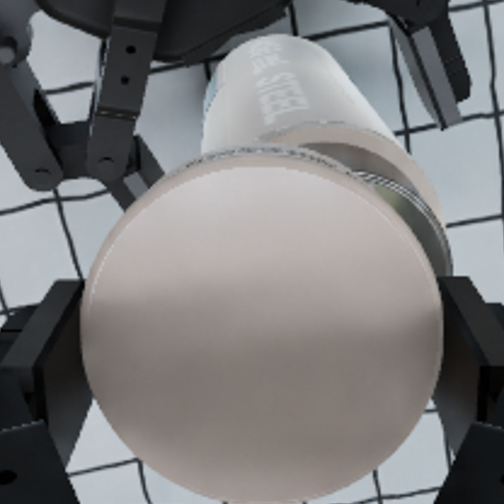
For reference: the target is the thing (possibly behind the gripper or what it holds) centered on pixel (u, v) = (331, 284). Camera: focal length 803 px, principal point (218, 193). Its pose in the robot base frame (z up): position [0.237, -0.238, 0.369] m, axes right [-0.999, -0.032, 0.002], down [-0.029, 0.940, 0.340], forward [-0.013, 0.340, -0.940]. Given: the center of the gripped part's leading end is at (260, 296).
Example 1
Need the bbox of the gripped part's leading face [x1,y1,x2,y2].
[108, 143, 416, 441]

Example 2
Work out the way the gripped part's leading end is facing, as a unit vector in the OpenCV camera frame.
[0.06, -0.14, 0.99]

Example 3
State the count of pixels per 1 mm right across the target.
4.5

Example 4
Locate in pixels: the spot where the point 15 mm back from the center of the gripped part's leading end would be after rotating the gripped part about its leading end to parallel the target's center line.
(264, 333)

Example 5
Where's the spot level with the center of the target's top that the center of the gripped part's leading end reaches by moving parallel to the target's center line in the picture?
(257, 264)

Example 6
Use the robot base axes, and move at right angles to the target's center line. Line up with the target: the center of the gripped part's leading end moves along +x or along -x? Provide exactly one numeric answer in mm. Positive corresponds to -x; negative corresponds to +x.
17

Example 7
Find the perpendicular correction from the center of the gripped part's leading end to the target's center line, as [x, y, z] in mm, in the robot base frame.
[-17.0, 4.5, 0.0]

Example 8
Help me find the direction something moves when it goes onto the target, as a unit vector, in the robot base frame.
[0.00, 0.00, -1.00]

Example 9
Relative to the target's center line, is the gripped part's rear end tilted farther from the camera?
No

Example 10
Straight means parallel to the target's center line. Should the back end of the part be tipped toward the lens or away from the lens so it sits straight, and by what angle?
Away from the lens, 12°

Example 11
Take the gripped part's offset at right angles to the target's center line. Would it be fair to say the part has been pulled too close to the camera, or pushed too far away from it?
pulled
